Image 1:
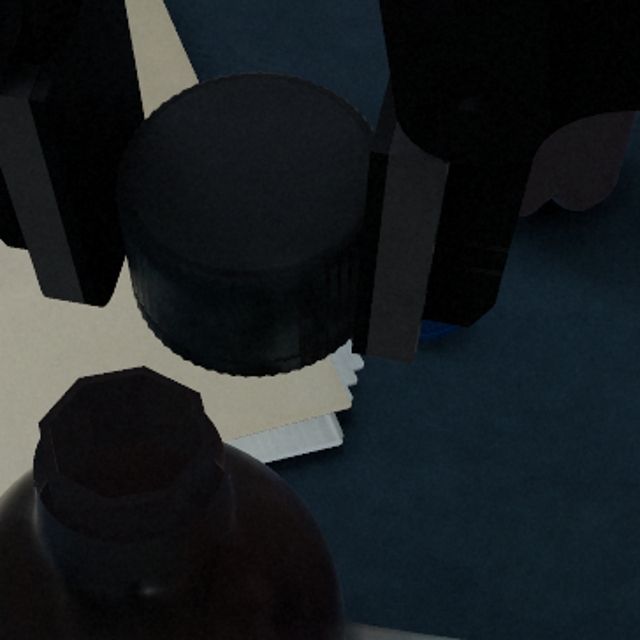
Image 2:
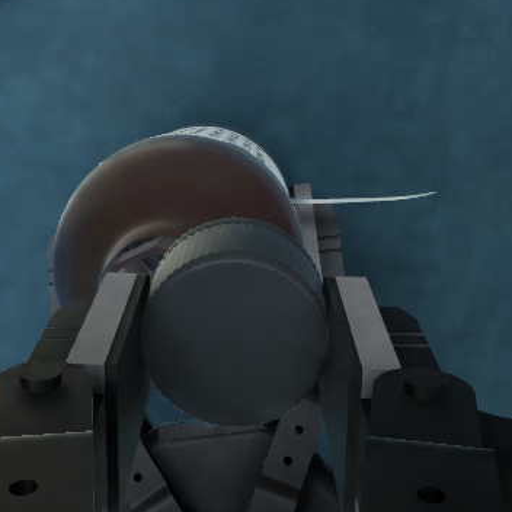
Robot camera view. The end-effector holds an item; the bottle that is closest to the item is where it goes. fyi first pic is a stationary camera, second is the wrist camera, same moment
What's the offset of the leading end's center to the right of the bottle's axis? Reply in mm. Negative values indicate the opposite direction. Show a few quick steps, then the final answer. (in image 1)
Leading end at [256, 270], bottle at [126, 434]
Gap along the axis ≈ 28.0 mm
Pushed straight on, it lands at [255, 414]
Its miss has a component of 130.1 px to the right
Scale that way ≈ 7.34 px/mm
Offset = 130.1 / 7.34 = 17.7 mm
Answer: 17.7

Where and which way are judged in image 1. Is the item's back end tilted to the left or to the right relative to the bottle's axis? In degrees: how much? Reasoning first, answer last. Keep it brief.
Leading end at [256, 270]
10 mm back along its center line: [252, 220]
If it were straight, that would be at [256, 209]
The difference has a component of 4.4 px to the left
At about 8.82 px/mm, that's 4.4 / 8.82 = 0.5 mm
Its back end leans asin(0.5 / 10) = 3° that way, so its leading end points to the right
Answer: left, 3 deg

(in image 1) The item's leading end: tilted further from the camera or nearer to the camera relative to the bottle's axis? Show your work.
If it were straight, the item would be seen about 44° from end-on
It's seen about 35° from end-on
Its back end leans 44 - 35 = 9° nearer to the camera, so its leading end points further from the camera
Answer: further

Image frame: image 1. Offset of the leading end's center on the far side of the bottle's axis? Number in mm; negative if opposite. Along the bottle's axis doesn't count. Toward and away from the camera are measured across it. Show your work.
Image 1: leading end at [256, 270], bottle at [126, 434]
Image 2: leading end at [237, 299], bottle at [158, 305]
Let g be the gap along the axis, d the offset away from image 1's camera, and s the offset to the right in image 1
s ≈ 17.7 mm
In image 1 it looks 17.5 mm out along the axis: 0.61 g + 0.79 d - 0.06 s = 17.5
In image 2 it looks -6.5 mm out along the axis: 0.23 g - 0.72 d - 0.65 s = -6.5
Solving: g = 27.9 mm, d = 2.0 mm
Answer: 2.0
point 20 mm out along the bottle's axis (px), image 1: [114, 337]
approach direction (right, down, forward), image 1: [0.06, 0.58, 0.81]
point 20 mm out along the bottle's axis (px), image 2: [147, 328]
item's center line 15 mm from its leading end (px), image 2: [235, 334]
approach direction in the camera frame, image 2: [0.01, -0.08, 1.00]
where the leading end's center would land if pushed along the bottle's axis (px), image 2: [239, 270]

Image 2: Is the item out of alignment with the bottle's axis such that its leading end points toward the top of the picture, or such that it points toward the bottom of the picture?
up

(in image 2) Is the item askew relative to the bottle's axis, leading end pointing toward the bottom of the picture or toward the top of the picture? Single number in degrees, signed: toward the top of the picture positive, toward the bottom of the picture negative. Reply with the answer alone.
9
